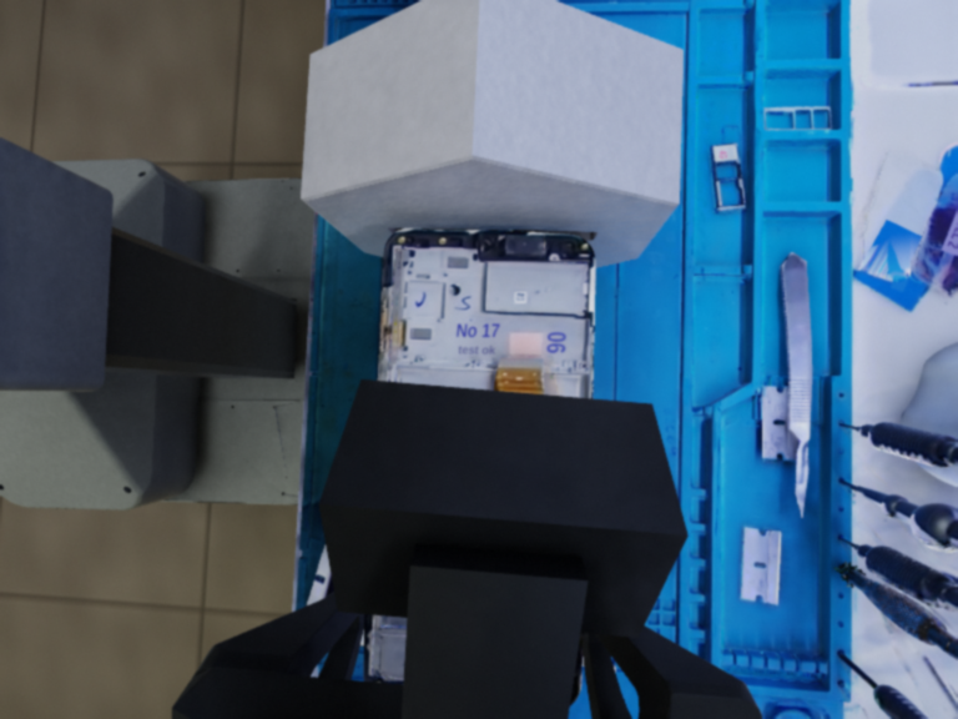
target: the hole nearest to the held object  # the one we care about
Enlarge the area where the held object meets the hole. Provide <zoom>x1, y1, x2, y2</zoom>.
<zoom>270, 20, 740, 490</zoom>
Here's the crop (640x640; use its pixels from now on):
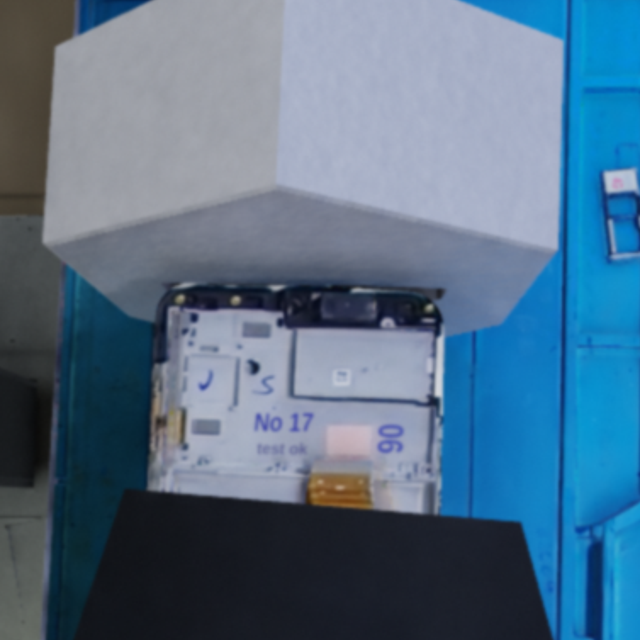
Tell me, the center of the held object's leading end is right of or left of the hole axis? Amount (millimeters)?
1 mm left
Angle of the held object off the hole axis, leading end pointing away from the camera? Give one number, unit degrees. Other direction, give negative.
0
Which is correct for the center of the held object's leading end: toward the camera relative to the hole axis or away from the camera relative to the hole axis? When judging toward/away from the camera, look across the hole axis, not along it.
Toward
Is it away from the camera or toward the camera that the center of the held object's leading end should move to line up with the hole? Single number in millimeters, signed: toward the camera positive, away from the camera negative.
-17
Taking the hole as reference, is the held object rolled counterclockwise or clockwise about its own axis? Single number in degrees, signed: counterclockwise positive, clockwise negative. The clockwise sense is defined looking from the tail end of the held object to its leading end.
-5
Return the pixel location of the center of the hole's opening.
(302, 291)
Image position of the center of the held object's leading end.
(300, 287)
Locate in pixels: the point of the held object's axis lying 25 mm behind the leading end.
(296, 382)
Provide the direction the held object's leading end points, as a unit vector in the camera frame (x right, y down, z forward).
[0.04, -1.00, 0.05]
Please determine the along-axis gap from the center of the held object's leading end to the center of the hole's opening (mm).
4
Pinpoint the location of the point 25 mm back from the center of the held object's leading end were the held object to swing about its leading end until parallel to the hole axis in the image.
(296, 382)
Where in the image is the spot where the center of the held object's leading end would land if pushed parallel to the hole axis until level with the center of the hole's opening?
(301, 273)
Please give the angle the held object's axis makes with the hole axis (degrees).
0
